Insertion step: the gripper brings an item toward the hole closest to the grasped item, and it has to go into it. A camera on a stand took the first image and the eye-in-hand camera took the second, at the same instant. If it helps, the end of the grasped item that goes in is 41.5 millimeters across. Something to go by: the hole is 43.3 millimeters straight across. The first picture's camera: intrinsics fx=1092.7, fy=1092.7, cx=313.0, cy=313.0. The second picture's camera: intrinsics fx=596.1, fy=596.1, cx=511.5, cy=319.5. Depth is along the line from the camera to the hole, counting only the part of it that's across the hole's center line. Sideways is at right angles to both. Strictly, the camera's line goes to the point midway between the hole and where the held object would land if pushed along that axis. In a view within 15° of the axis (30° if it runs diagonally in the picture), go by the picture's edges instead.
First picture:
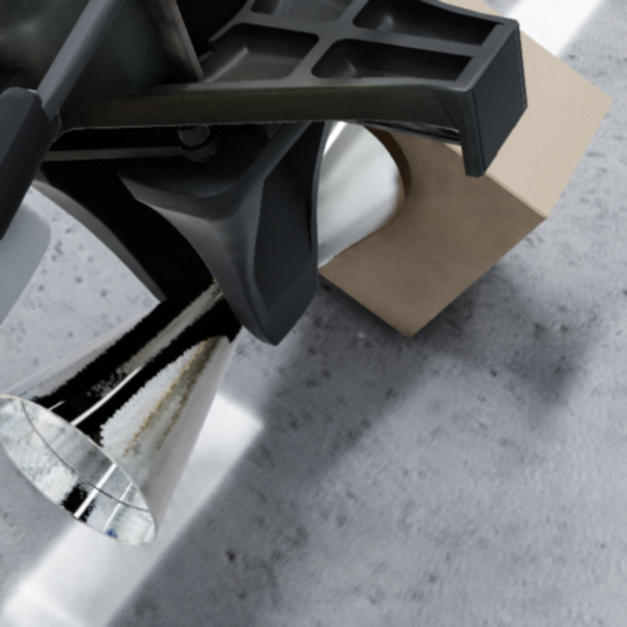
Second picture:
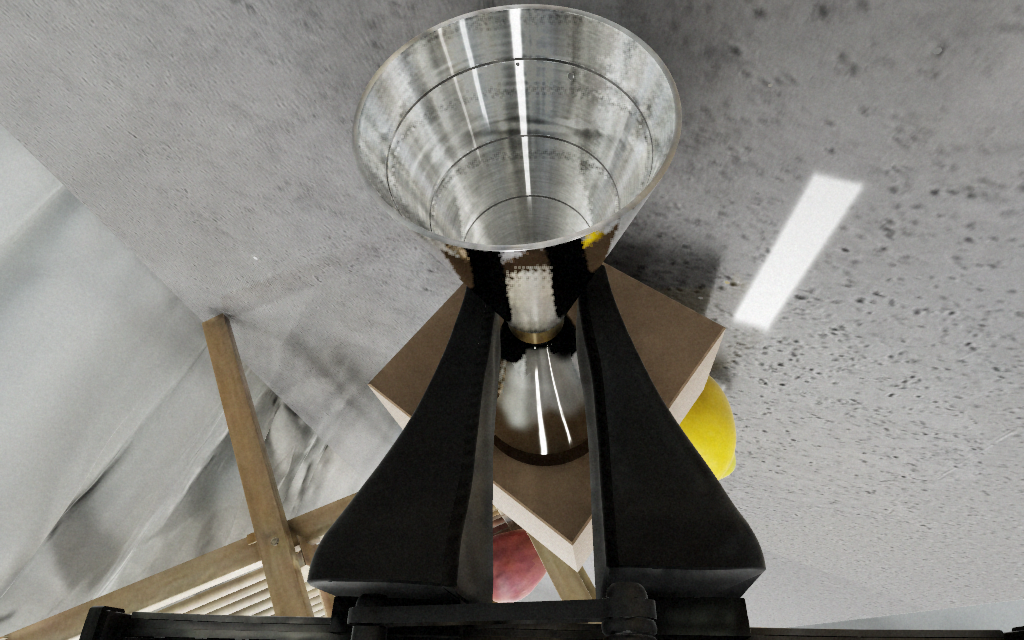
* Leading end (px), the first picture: (338, 171)
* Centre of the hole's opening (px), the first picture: (340, 158)
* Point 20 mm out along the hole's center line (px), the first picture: (305, 206)
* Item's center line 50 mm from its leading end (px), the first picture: (234, 288)
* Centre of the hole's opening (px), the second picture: (545, 398)
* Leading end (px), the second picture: (543, 388)
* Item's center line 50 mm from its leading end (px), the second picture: (535, 314)
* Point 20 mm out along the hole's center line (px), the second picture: (540, 370)
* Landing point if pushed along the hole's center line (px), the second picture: (544, 392)
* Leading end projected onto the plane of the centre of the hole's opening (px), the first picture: (343, 164)

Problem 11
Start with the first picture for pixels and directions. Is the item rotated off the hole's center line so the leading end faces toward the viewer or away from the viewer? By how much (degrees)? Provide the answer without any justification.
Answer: Away, 2 deg

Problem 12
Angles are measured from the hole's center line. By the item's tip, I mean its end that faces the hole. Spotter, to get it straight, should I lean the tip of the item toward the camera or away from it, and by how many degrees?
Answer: Toward the camera, 2°

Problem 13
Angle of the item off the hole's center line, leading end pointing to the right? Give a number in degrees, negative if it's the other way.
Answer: 4

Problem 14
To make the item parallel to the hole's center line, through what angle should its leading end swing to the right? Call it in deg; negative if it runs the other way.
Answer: -4

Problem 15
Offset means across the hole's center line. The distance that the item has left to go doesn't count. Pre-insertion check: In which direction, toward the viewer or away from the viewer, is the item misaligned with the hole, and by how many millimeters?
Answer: Away from the viewer, 1.4 mm

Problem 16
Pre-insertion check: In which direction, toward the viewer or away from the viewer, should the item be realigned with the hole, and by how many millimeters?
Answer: Toward the viewer, 1.4 mm

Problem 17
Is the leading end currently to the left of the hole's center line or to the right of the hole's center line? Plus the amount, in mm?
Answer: Right, 1.7 mm

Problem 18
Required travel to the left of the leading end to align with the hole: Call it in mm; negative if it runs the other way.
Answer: 1.7
